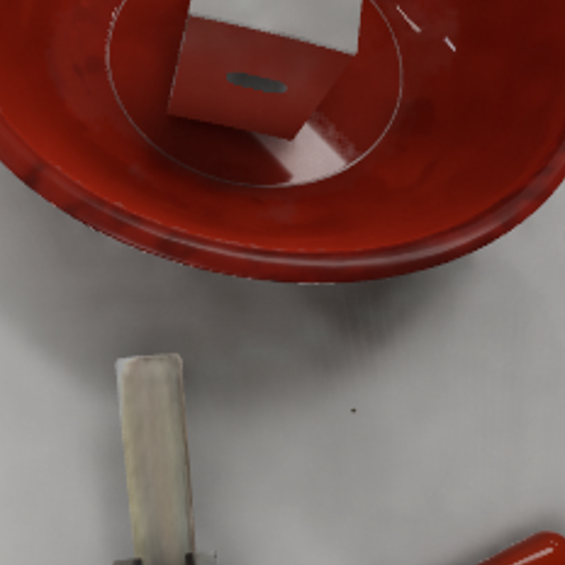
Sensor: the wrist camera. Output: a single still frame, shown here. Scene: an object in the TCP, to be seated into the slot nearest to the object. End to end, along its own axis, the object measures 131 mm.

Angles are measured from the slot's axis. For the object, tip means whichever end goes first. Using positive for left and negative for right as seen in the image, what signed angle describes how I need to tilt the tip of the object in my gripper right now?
-14°

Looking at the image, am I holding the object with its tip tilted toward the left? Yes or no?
Yes

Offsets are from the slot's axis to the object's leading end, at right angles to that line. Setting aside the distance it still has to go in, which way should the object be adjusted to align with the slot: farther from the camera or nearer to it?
Farther

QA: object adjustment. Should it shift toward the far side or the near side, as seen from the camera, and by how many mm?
Far side, 5 mm

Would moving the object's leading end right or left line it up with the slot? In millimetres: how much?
right, 13 mm

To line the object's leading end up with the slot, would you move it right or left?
right

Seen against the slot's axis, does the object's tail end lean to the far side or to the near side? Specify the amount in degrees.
far side, 1°
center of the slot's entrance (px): (256, 82)
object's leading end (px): (148, 355)
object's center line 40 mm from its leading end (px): (164, 544)
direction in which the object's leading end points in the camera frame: [-0.09, -1.00, -0.04]

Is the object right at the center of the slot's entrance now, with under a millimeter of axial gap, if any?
no
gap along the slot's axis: 70 mm
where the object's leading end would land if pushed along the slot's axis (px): (202, 62)
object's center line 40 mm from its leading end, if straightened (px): (117, 543)
